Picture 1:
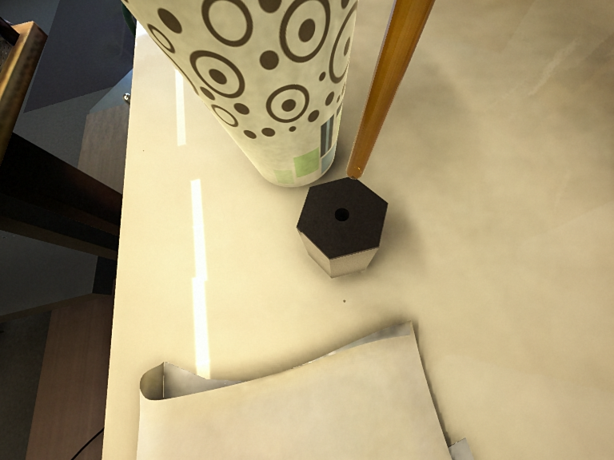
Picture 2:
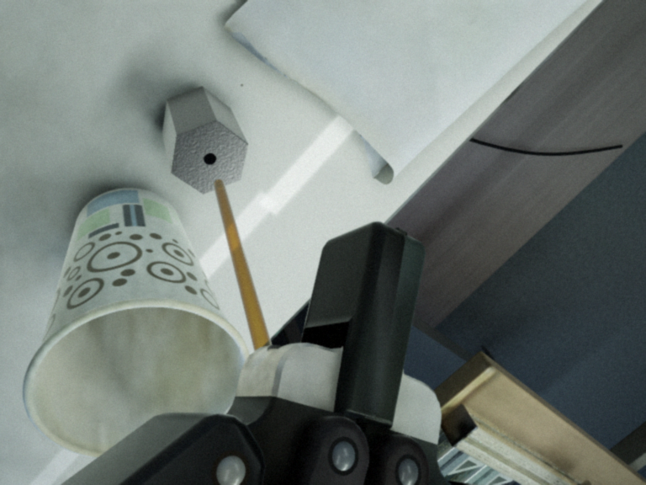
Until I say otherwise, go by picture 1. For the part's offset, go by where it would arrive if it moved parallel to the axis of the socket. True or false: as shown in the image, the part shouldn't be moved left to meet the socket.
False

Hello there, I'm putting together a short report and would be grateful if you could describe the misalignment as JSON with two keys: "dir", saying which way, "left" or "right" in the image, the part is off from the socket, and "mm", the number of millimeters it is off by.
{"dir": "right", "mm": 3}

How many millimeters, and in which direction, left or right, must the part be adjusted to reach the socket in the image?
3 mm, left

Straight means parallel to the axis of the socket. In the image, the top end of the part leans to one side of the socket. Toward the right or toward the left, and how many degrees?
Toward the right, 7°

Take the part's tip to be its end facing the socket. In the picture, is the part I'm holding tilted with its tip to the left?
Yes

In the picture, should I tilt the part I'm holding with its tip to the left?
No
